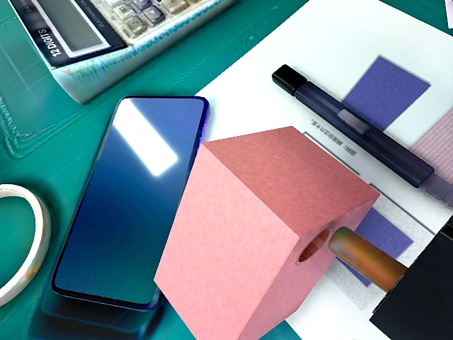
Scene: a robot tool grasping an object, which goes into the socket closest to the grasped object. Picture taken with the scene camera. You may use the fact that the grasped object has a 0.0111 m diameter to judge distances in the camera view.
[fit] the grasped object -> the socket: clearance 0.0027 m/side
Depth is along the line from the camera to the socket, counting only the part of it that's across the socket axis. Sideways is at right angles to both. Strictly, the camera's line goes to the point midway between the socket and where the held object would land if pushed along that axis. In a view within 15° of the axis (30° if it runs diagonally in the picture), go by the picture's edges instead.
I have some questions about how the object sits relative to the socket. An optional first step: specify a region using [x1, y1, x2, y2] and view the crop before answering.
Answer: [240, 160, 400, 320]
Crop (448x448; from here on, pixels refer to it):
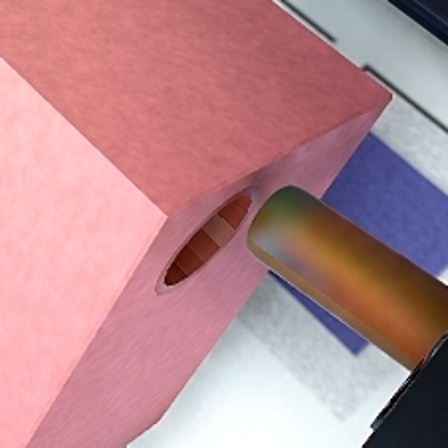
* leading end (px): (266, 214)
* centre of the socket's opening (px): (208, 241)
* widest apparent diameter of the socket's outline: 124 px
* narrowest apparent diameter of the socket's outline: 28 px
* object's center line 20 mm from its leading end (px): (400, 309)
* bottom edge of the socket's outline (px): (165, 286)
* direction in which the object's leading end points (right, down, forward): [-0.67, -0.48, 0.57]
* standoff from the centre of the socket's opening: 3.1 mm
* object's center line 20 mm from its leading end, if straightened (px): (389, 325)
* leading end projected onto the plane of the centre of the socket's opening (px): (249, 198)
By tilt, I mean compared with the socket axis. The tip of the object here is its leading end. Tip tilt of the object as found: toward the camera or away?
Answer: As found, the tip is tilted 5° away from the camera.
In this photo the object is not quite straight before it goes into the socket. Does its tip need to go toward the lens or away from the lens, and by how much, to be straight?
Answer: Toward the lens, 5°
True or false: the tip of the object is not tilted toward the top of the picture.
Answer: True
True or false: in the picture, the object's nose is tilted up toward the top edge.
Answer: False
